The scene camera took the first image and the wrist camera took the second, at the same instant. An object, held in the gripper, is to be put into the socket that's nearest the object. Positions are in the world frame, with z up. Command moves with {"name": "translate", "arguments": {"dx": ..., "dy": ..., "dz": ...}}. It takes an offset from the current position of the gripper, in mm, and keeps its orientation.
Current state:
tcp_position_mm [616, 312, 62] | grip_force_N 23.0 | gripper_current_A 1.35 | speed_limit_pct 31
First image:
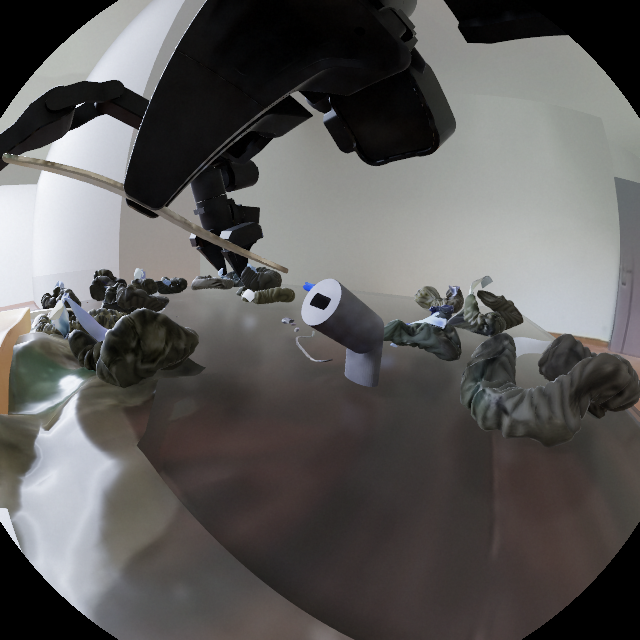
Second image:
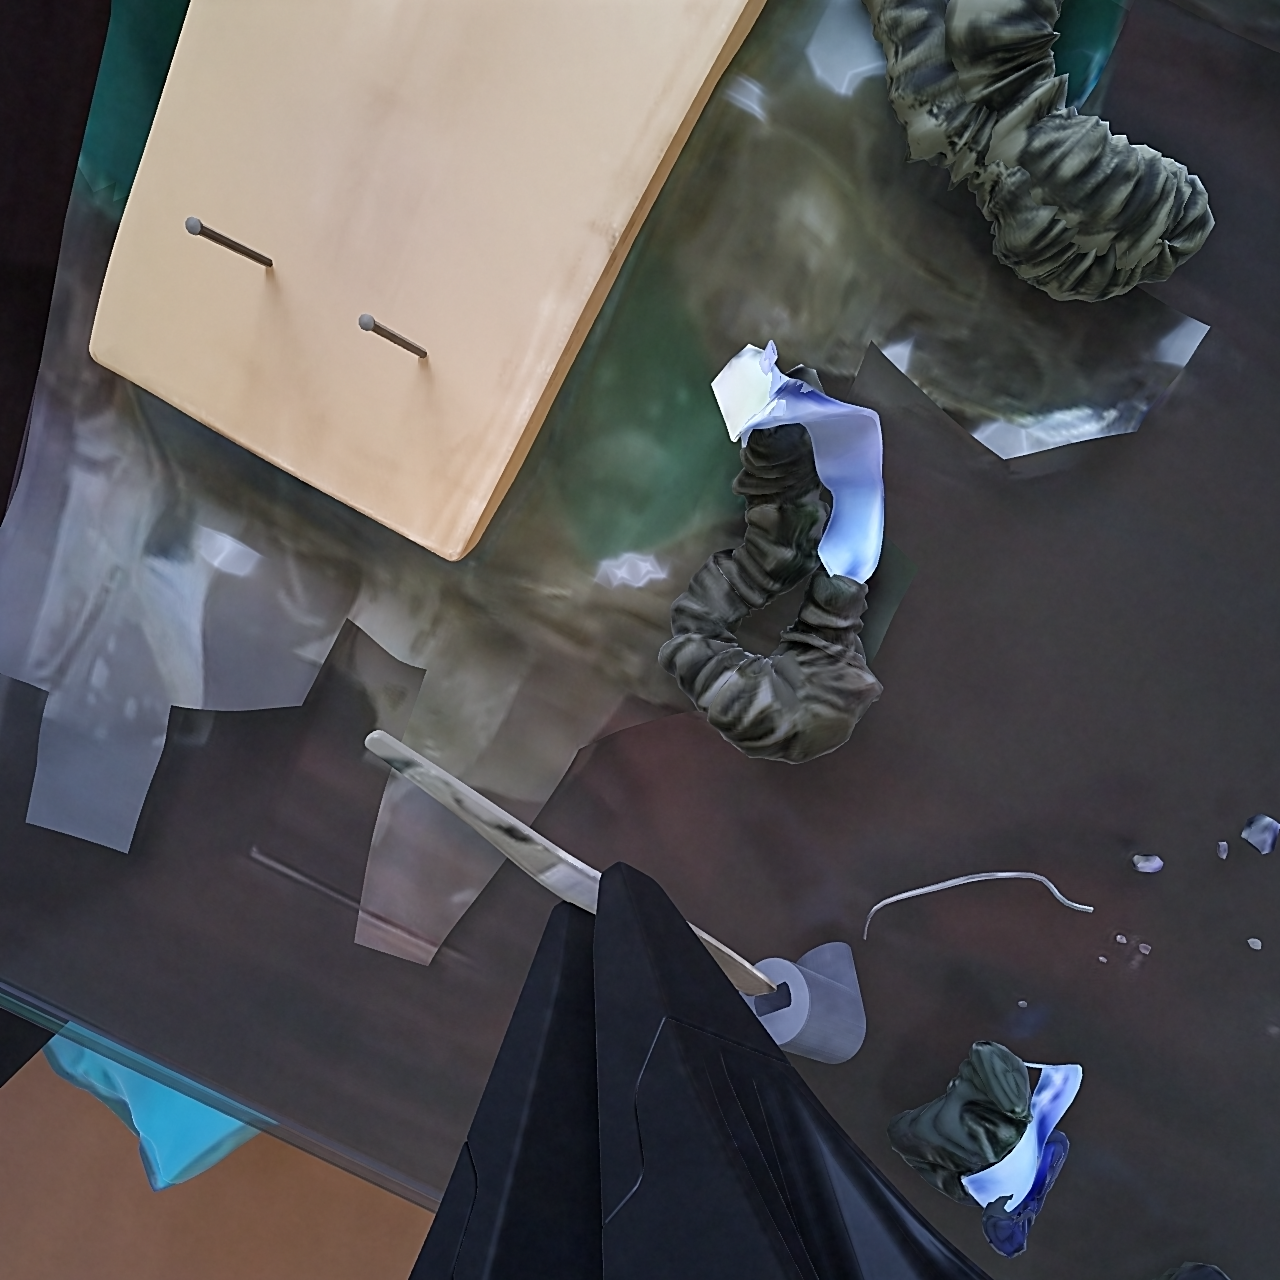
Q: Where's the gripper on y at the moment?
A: 312
